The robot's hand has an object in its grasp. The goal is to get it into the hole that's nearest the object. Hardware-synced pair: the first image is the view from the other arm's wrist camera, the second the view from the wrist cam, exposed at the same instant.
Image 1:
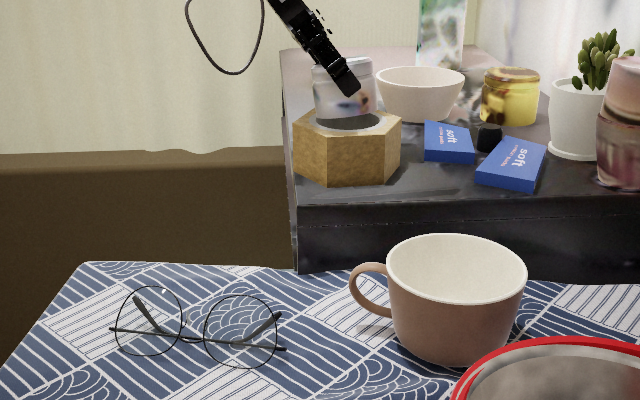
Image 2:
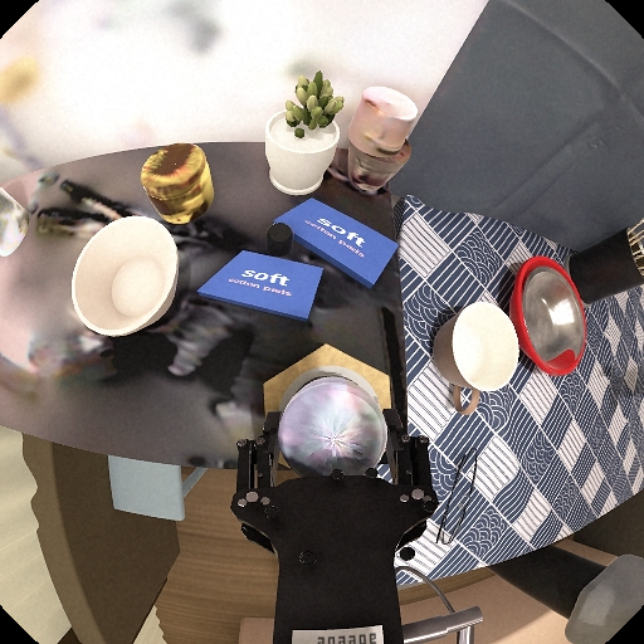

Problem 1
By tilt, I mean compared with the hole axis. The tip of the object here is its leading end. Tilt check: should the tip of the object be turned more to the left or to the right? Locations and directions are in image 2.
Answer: left
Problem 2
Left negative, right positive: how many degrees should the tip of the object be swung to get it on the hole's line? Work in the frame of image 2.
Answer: -10.2°
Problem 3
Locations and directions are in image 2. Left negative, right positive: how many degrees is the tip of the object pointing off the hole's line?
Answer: 10.2°
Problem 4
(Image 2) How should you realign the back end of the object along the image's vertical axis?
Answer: Tilt it up
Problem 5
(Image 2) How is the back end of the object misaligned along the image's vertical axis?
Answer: Tilted down
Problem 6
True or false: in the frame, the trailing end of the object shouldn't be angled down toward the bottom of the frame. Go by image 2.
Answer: True
